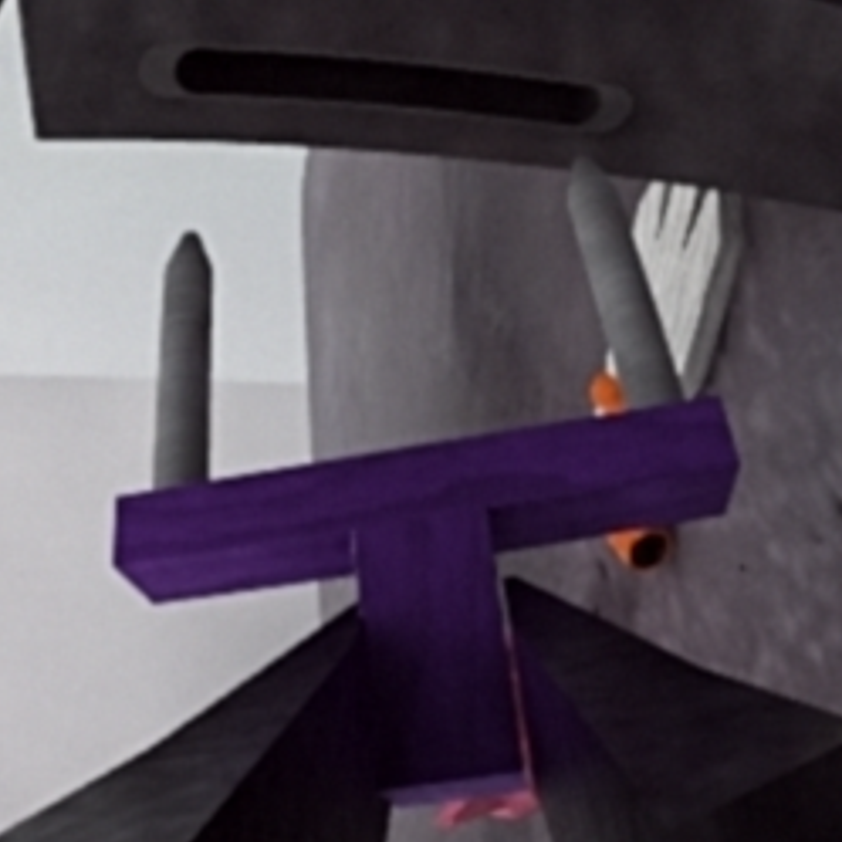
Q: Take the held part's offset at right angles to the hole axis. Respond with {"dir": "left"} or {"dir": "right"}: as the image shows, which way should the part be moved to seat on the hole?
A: {"dir": "right"}
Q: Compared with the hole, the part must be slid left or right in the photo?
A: Right
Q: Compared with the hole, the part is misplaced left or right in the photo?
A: Left
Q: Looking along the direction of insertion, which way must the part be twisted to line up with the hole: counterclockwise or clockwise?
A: clockwise
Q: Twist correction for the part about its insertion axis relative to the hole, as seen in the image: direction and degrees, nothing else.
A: clockwise 21°
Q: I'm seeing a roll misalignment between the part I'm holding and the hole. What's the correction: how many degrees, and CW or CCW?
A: 21° CW
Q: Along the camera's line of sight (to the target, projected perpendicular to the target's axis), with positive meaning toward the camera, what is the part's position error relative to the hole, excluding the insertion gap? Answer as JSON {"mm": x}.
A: {"mm": -2.4}
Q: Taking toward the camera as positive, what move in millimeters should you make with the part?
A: 2.4 mm
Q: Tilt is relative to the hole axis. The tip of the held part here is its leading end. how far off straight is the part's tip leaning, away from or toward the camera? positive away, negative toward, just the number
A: +8°
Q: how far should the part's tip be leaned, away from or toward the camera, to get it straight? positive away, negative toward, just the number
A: -8°
